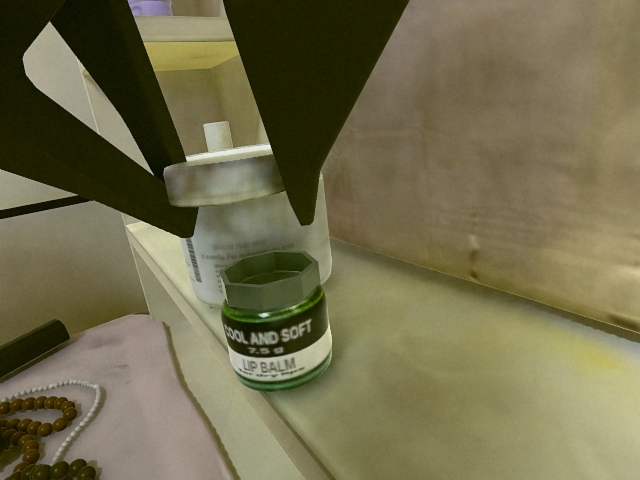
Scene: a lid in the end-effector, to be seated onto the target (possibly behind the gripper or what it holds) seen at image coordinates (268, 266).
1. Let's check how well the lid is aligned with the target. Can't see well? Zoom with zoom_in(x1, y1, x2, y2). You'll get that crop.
zoom_in(120, 90, 340, 310)
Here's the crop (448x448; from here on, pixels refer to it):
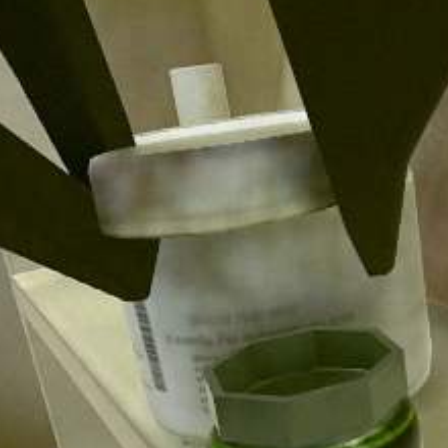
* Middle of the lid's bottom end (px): [234, 210]
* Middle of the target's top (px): [301, 359]
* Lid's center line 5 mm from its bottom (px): [227, 171]
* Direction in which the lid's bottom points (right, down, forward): [0.12, 0.95, 0.28]
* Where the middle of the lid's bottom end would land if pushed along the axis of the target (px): [261, 362]

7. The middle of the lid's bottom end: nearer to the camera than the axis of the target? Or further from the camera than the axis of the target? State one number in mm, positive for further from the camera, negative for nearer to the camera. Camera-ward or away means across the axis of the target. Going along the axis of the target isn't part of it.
+1.6

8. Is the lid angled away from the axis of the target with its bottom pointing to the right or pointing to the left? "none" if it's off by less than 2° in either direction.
none

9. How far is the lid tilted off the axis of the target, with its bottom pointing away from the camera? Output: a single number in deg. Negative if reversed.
-1.5

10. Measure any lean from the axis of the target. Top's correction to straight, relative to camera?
1.5° toward the camera.
